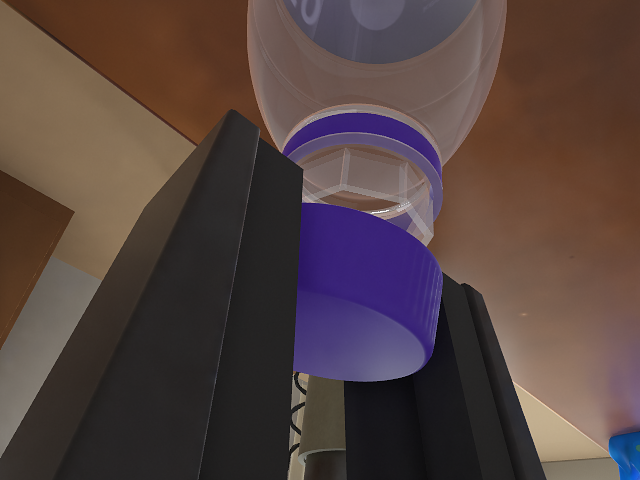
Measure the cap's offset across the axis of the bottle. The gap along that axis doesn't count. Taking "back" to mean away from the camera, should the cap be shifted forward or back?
back
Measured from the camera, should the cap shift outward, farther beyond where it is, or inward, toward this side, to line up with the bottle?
Outward
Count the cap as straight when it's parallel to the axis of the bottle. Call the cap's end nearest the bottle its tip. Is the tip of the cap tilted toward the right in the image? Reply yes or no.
yes
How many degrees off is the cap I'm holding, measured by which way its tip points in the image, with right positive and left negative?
5°
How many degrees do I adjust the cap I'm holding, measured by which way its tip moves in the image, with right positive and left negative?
-5°
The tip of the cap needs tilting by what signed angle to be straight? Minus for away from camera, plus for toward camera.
-3°
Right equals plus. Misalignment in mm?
-2.9 mm
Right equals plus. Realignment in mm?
2.9 mm
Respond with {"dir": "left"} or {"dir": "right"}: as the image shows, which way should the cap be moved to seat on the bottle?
{"dir": "right"}
